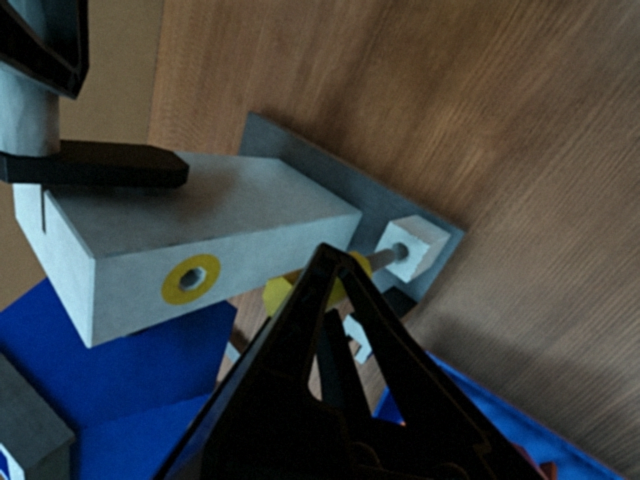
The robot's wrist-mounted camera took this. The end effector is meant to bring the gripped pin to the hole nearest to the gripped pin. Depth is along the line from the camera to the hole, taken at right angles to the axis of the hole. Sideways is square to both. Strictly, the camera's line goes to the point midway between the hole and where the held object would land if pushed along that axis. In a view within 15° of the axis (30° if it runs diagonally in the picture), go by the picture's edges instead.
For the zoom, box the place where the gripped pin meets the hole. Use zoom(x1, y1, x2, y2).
zoom(340, 210, 440, 310)
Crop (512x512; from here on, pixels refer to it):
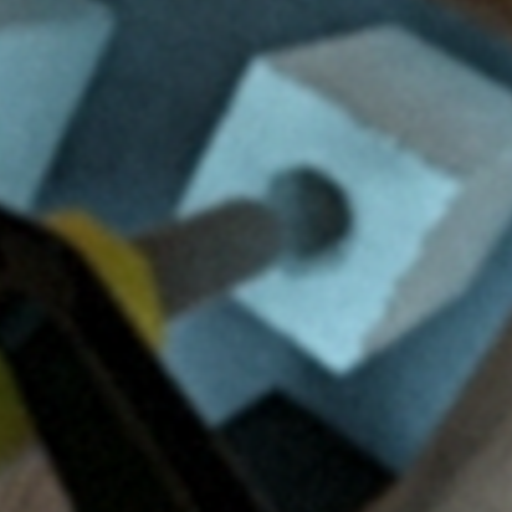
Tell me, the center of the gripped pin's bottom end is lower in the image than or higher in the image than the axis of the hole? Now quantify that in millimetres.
higher, 0.3 mm
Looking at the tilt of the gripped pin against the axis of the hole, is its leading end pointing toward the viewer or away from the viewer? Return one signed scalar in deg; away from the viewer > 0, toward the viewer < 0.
0
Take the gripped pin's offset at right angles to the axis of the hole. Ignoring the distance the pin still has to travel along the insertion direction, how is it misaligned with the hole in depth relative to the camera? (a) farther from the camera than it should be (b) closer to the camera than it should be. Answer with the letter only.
b
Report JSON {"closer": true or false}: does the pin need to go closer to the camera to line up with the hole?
{"closer": false}
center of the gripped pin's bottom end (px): (266, 227)
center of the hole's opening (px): (298, 215)
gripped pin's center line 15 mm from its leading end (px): (195, 259)
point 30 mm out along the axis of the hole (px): (162, 277)
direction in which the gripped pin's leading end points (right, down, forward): [0.61, -0.15, 0.78]
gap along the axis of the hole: 11.1 mm
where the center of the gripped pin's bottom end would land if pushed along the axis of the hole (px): (311, 207)
